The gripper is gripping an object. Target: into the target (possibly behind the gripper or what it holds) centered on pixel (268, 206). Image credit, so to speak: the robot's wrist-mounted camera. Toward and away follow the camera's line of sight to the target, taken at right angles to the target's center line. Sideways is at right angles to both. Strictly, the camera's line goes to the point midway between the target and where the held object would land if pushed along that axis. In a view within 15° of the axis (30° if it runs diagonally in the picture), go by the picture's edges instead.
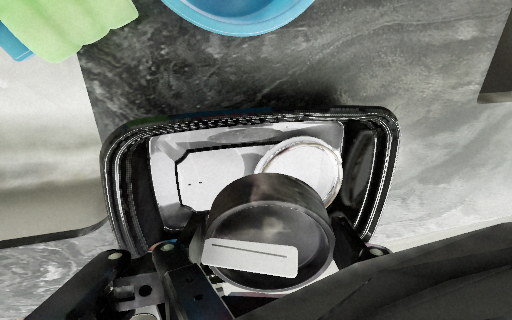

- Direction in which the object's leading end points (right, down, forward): [0.02, -0.50, 0.87]
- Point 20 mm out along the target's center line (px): (276, 223)
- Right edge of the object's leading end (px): (324, 204)

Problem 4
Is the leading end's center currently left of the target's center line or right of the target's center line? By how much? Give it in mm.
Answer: 4.8 mm left

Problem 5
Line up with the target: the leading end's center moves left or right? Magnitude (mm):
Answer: 4.8 mm right
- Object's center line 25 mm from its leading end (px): (268, 251)
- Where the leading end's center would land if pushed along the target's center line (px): (255, 194)

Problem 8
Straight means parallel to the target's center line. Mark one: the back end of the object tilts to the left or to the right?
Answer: left

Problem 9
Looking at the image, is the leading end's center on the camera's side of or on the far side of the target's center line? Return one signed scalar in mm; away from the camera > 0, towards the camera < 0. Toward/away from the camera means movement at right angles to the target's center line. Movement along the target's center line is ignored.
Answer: -16.5

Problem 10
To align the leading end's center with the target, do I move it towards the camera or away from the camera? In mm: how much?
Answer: 16.5 mm away
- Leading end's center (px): (267, 220)
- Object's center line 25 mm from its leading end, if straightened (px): (280, 248)
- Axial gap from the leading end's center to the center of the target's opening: 31.6 mm
